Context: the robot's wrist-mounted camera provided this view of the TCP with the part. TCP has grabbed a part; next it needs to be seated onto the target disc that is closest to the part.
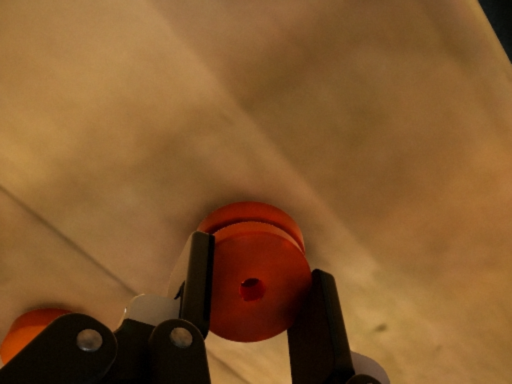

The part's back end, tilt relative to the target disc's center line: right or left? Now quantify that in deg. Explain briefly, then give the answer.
Leading end at [248, 275]
10 mm back along its center line: [252, 291]
If it were straight, that would be at [248, 298]
The difference has a component of 4.5 px right
At about 3.37 px/mm, that's 4.5 / 3.37 = 1.3 mm
Its back end leans asin(1.3 / 10) = 7° that way, so its leading end points left
So: Right, 7 degrees

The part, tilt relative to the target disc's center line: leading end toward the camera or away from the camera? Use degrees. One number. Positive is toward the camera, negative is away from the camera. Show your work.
Leading end at [248, 275]
10 mm back along its center line: [252, 291]
If it were straight, that would be at [248, 298]
The difference has a component of 6.4 px toward the camera
At about 2.47 px/mm, that's 6.4 / 2.47 = 2.6 mm
Its back end leans asin(2.6 / 10) = 15° that way, so its leading end points away from the camera
So: -15
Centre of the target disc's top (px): [248, 263]
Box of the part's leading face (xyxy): [188, 220, 305, 327]
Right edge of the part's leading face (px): [305, 272]
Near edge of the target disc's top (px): [248, 216]
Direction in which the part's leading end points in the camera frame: [-0.15, -0.30, 0.94]
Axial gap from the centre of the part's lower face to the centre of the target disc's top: 6.4 mm
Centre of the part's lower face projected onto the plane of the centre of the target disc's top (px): [248, 262]
